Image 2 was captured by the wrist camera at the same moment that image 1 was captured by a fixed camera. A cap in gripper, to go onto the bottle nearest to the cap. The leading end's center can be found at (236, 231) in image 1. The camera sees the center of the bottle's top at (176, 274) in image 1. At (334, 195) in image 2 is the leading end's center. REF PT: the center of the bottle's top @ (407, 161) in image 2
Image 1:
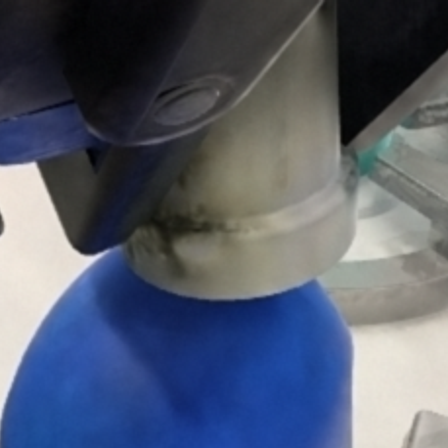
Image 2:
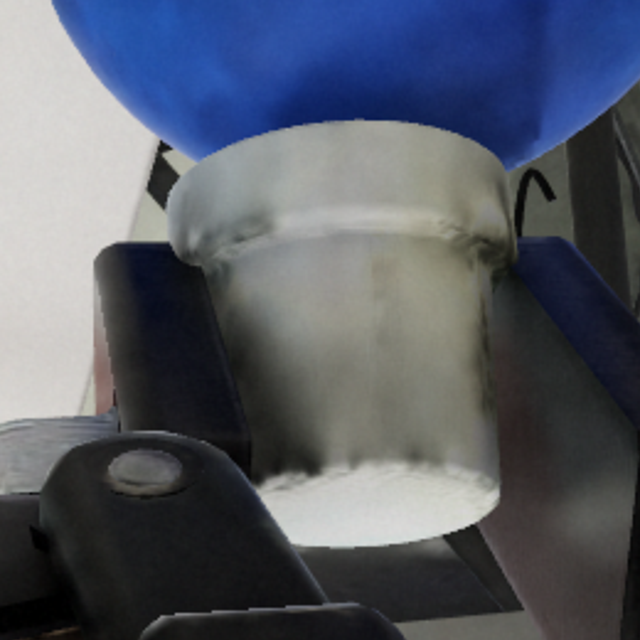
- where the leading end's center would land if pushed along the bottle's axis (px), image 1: (234, 269)
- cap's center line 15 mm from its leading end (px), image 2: (350, 381)
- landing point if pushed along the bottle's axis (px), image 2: (333, 142)
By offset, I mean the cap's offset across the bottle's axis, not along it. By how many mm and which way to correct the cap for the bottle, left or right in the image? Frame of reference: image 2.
5.6 mm right
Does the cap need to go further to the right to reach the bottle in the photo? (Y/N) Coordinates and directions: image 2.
Y
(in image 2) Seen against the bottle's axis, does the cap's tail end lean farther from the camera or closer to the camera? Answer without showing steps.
farther
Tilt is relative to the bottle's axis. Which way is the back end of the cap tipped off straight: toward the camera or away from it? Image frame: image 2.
The back end is tipped away from the camera.
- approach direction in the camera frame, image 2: [0.07, -0.88, 0.47]
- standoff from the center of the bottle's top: 4.7 mm
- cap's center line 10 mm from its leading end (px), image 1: (232, 143)
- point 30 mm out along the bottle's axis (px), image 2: (427, 523)
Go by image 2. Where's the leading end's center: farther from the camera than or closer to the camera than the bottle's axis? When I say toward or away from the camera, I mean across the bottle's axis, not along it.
closer
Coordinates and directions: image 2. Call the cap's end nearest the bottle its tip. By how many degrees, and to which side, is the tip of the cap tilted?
2° to the left
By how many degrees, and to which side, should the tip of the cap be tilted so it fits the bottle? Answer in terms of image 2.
2° to the right
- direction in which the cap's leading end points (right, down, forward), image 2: [0.01, -0.91, 0.40]
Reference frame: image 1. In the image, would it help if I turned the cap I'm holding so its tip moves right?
No
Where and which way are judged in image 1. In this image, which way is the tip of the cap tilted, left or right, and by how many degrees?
Right, 5 degrees
